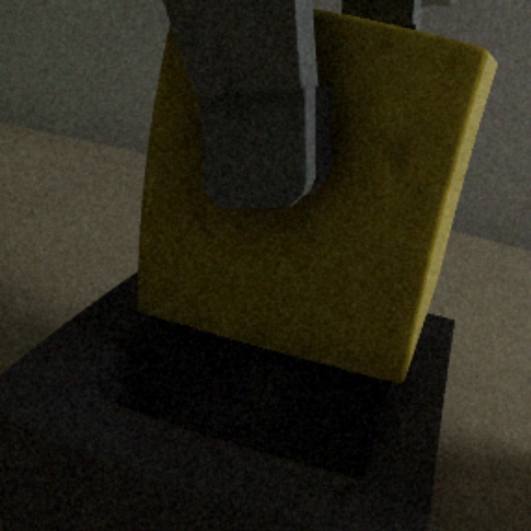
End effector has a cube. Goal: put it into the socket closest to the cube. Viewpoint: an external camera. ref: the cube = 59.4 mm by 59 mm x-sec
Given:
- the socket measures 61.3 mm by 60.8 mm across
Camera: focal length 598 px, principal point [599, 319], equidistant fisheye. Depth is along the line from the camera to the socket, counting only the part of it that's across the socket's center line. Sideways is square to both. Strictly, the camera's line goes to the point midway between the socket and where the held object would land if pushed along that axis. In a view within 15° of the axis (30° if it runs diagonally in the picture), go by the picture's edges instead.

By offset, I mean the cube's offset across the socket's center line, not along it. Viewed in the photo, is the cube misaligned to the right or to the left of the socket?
Right
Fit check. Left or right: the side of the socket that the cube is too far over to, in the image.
Right
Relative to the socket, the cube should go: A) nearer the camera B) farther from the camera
A
